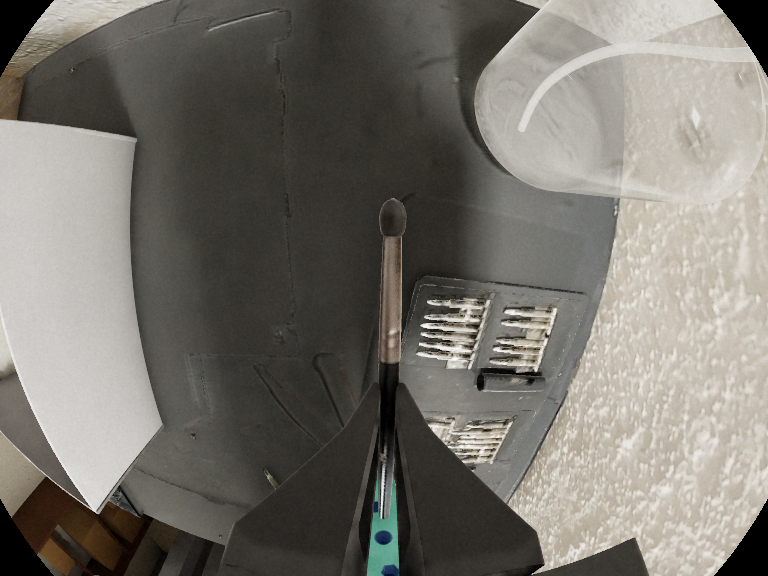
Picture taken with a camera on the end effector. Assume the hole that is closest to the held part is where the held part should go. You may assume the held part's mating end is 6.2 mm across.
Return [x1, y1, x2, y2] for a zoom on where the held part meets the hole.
[330, 470, 430, 570]
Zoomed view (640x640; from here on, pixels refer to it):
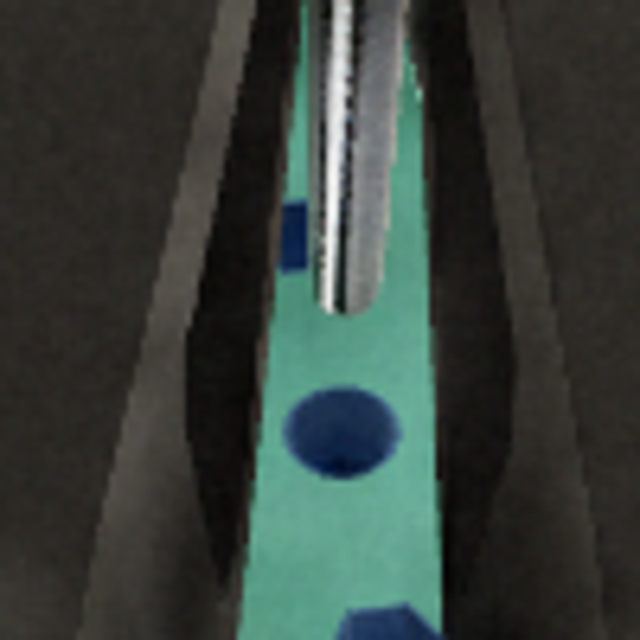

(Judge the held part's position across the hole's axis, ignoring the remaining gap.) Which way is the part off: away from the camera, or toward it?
away

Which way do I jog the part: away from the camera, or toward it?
toward

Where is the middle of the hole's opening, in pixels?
[341, 431]

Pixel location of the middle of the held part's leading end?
[344, 302]

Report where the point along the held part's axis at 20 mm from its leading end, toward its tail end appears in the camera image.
[349, 171]

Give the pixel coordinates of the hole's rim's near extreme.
[340, 474]

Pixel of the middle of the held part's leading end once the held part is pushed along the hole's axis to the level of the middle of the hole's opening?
[341, 409]
